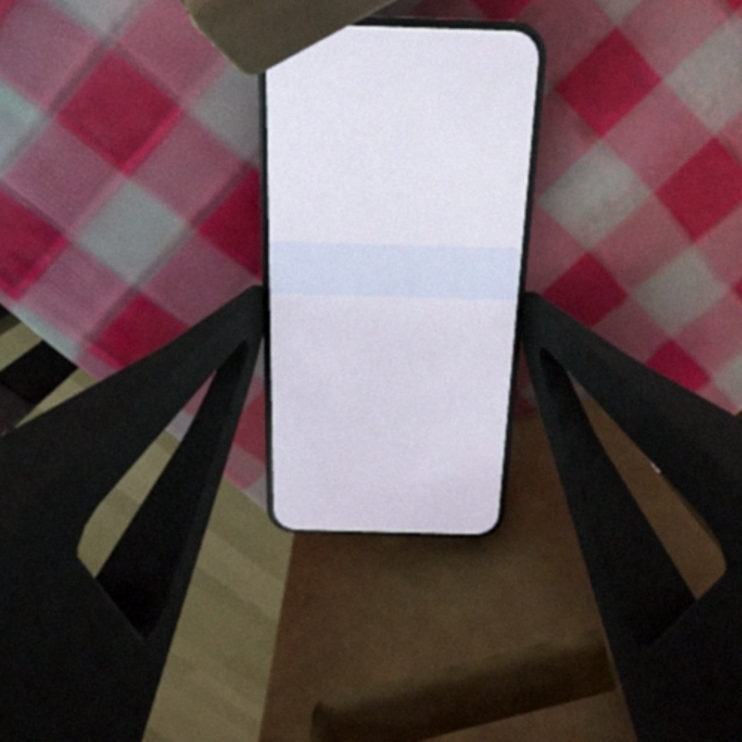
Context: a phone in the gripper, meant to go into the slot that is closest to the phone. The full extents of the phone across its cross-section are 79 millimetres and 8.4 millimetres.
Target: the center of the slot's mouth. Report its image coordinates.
[463, 694]

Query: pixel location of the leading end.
[385, 525]

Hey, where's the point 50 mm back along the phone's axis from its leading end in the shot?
[389, 392]

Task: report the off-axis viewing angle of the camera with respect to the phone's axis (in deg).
36 degrees

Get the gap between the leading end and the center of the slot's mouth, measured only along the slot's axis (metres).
0.010 m

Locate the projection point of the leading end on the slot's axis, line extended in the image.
[455, 667]

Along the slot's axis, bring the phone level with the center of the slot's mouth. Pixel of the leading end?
[392, 547]

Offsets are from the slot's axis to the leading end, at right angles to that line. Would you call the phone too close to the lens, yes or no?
No

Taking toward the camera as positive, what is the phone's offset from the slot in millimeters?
-35 mm

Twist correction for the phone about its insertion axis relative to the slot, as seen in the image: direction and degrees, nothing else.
counterclockwise 3°

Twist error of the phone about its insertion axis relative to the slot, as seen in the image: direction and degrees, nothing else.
clockwise 3°

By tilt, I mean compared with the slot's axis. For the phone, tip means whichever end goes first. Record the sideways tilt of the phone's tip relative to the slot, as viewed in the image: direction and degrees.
Left, 16°
